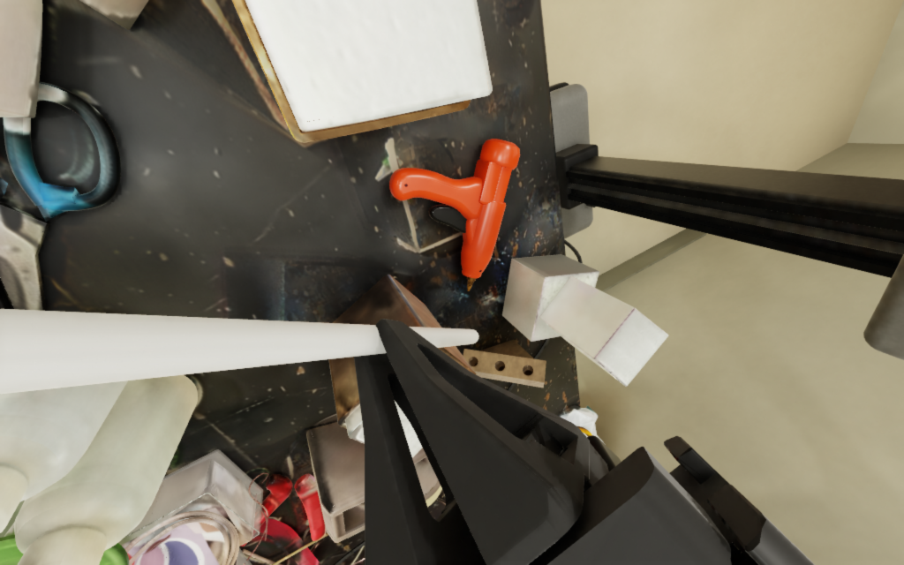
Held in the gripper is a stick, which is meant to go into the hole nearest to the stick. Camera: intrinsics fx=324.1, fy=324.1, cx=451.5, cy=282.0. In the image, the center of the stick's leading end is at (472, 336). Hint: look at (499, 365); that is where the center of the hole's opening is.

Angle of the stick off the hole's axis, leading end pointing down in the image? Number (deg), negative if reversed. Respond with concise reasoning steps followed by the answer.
Leading end at (472, 336)
50 mm back along its center line: (446, 337)
If it were straight, that would be at (456, 316)
The difference has a component of 19.7 px down in the image
At about 1.72 px/mm, that's 19.7 / 1.72 = 11.5 mm
Its rear end leans asin(11.5 / 50) = 13° that way, so its leading end points up in the image
Answer: -13
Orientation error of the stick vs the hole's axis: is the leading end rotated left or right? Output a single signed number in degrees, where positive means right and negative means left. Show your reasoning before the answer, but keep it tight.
Leading end at (472, 336)
50 mm back along its center line: (446, 337)
If it were straight, that would be at (456, 316)
The difference has a component of 10.4 px left
At about 1.72 px/mm, that's 10.4 / 1.72 = 6.0 mm
Its rear end leans asin(6.0 / 50) = 7° that way, so its leading end points right
Answer: 7
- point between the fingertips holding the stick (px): (376, 333)
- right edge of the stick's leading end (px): (479, 336)
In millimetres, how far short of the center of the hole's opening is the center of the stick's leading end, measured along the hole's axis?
Can't tell exactly when looking along the axis: about 119 to 157 mm. A look from the side would settle it.
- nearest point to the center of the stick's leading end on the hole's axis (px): (479, 336)
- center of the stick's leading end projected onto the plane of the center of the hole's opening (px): (494, 366)
